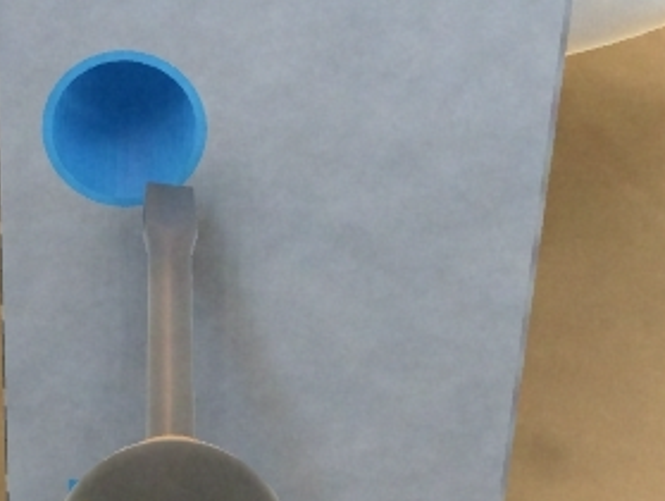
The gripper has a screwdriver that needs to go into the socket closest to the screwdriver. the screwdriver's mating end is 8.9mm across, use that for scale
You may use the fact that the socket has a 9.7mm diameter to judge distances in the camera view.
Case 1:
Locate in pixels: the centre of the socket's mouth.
(124, 130)
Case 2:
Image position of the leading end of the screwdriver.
(169, 189)
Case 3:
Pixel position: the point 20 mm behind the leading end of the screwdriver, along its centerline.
(171, 339)
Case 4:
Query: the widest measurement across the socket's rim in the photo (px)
145
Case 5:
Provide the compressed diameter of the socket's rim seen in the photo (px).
136
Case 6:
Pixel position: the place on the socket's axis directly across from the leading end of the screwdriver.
(123, 152)
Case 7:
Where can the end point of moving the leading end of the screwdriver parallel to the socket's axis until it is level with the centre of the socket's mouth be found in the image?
(169, 166)
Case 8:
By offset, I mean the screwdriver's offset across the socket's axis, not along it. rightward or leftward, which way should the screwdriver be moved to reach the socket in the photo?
leftward
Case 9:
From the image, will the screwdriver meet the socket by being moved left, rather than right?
Yes
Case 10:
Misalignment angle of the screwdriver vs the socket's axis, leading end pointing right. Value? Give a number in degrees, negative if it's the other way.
-0.5
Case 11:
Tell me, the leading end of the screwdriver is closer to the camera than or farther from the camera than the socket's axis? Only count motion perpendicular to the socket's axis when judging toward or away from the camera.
Farther
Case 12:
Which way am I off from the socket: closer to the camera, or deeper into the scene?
Deeper into the scene.
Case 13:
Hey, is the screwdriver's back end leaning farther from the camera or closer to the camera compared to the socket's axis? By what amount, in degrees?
0.9° closer
